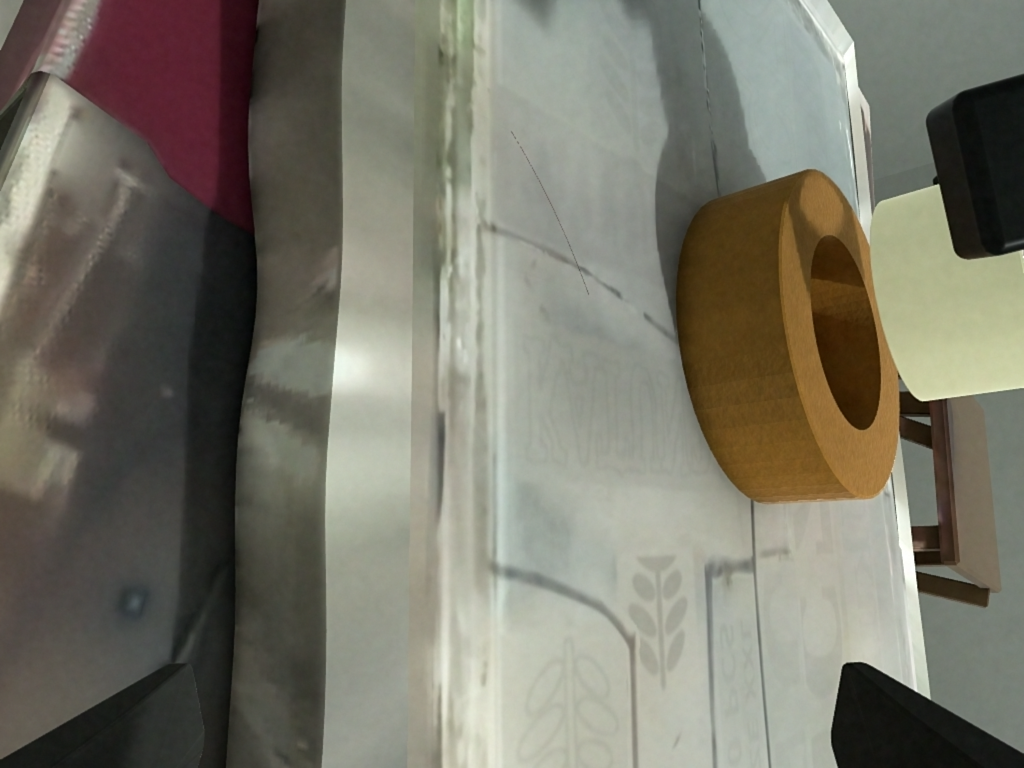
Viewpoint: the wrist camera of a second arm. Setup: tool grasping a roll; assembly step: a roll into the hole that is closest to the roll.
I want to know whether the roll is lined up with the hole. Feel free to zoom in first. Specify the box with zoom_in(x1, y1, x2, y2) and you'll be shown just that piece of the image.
zoom_in(544, 20, 1024, 500)
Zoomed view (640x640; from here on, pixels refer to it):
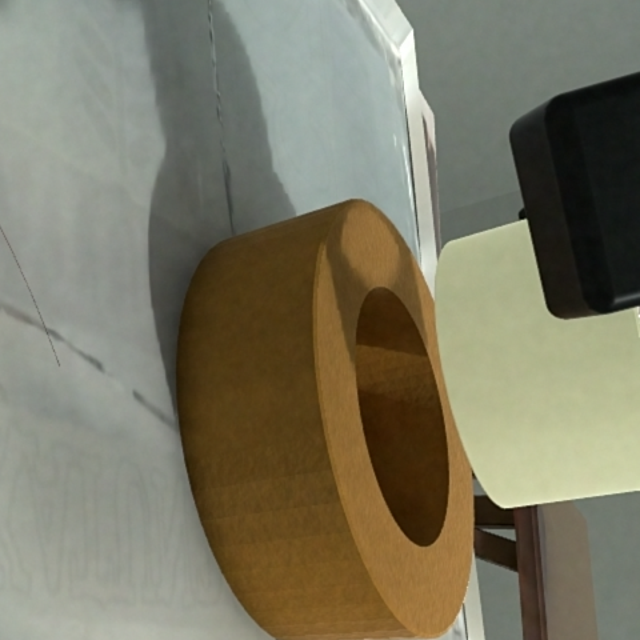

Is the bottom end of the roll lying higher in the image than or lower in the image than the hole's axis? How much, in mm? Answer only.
higher, 8.6 mm

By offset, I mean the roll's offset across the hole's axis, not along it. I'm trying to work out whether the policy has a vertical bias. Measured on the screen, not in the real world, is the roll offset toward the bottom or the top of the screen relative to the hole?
Top

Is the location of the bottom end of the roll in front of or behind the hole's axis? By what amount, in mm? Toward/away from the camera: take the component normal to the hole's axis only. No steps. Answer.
in front, 1.1 mm

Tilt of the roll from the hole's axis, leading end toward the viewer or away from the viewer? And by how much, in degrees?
0°

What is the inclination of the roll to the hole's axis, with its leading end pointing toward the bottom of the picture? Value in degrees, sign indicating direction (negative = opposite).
1
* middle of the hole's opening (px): (405, 415)
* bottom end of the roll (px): (481, 374)
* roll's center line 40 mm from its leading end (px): (628, 342)
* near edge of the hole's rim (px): (362, 425)
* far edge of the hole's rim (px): (442, 407)
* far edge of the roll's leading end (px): (511, 369)
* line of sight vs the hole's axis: 74°
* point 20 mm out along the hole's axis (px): (470, 404)
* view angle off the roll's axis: 77°
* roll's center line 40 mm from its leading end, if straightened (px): (629, 344)
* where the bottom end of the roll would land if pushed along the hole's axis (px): (400, 390)
